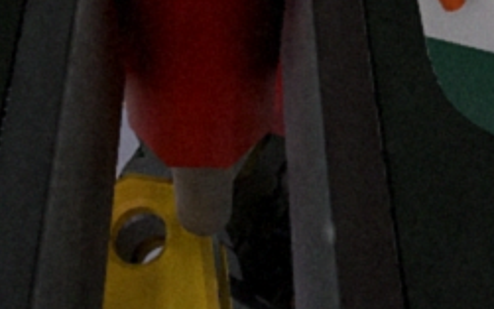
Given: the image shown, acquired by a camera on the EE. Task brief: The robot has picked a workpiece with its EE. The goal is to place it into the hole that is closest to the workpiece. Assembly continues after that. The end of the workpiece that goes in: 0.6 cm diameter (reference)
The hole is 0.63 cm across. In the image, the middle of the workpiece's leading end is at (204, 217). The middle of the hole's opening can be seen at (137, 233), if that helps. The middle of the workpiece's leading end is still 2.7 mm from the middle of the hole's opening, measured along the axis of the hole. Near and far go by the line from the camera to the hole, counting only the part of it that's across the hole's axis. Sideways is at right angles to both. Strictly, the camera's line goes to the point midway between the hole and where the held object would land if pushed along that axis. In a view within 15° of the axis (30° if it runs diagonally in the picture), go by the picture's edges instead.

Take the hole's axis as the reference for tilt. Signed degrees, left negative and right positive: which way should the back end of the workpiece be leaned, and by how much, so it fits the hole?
-8°
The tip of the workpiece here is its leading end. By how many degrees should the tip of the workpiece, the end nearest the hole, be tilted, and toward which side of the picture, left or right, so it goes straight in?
8° to the right
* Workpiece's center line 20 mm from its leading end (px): (201, 134)
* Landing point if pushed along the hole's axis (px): (207, 225)
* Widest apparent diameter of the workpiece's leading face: 49 px
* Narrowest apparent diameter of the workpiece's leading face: 48 px
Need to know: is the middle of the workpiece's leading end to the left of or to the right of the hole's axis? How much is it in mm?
7 mm right
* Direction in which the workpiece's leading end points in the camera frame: [-0.01, 0.64, 0.77]
